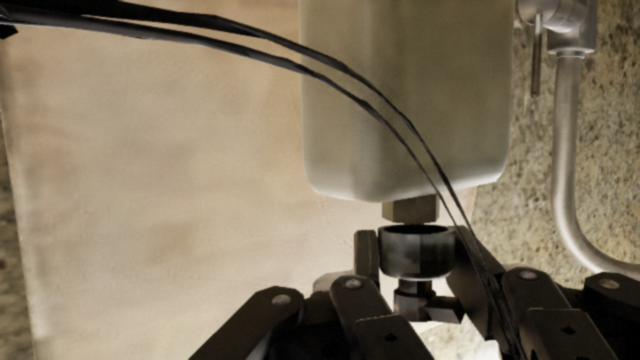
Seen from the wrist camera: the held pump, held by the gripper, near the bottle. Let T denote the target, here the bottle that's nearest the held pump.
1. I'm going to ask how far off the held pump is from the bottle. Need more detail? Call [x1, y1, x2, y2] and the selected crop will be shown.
[340, 180, 520, 360]
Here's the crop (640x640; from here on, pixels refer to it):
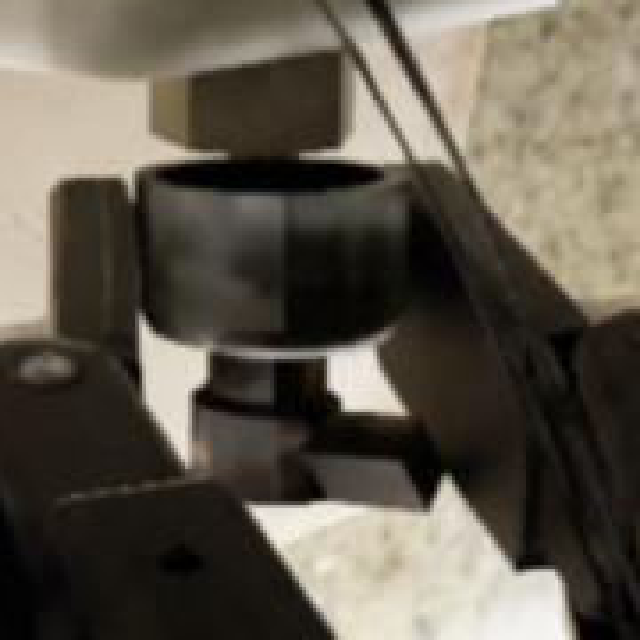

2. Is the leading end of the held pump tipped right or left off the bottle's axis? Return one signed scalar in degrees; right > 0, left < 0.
0

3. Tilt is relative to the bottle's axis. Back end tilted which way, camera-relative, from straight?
Toward the camera.

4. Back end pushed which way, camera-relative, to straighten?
Away from the camera.

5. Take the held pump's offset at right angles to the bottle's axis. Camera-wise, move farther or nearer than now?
Farther

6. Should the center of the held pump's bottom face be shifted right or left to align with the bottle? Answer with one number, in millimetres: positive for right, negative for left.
-2

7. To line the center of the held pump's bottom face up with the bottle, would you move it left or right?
left

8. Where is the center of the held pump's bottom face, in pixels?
(268, 168)

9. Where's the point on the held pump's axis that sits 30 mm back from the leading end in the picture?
(264, 478)

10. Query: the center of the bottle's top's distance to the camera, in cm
16.6 cm

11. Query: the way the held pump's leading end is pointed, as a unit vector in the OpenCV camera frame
[0.00, -1.00, -0.08]

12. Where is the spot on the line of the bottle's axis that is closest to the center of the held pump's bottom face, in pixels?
(250, 152)

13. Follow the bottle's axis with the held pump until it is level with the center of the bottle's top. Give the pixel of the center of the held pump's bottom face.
(269, 146)

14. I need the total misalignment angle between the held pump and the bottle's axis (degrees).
5°
